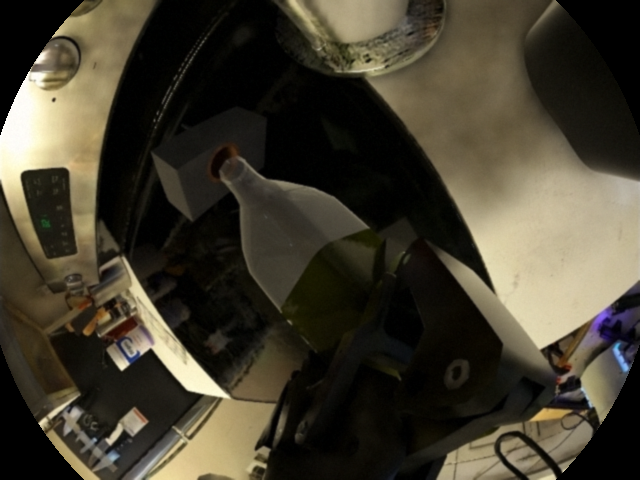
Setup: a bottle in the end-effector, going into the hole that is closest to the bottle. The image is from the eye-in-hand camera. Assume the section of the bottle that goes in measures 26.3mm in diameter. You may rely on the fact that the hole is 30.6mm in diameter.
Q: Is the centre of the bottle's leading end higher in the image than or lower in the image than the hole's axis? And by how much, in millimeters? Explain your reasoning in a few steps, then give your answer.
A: Leading end at (232, 169), hole at (224, 162)
Gap along the axis ≈ 14.7 mm
Pushed straight in, it lands at (221, 162)
Its miss has a component of 1.6 px down in the image
Scale that way ≈ 1.17 px/mm
Offset = 1.6 / 1.17 = 1.4 mm
So: lower, 1.4 mm
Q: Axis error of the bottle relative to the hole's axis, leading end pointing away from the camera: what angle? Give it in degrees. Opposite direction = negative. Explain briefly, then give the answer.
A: If it were straight, the bottle would be seen about 53° from end-on
It's seen about 42° from end-on
Its rear end leans 53 - 42 = 11° towards the camera, so its leading end points away from the camera
So: 11
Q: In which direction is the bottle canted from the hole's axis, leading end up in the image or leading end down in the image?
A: up
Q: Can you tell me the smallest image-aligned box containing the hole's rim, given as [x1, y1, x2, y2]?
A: [210, 146, 236, 178]
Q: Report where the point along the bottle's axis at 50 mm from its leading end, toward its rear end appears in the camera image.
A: (265, 204)
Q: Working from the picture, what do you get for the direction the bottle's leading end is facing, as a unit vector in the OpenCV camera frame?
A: [-0.67, -0.66, 0.34]
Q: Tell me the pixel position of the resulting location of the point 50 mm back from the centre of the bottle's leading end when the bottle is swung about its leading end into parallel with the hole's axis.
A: (279, 197)
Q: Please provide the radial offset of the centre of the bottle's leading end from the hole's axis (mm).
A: 3.8 mm
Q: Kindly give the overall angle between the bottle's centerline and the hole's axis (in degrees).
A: 16 degrees
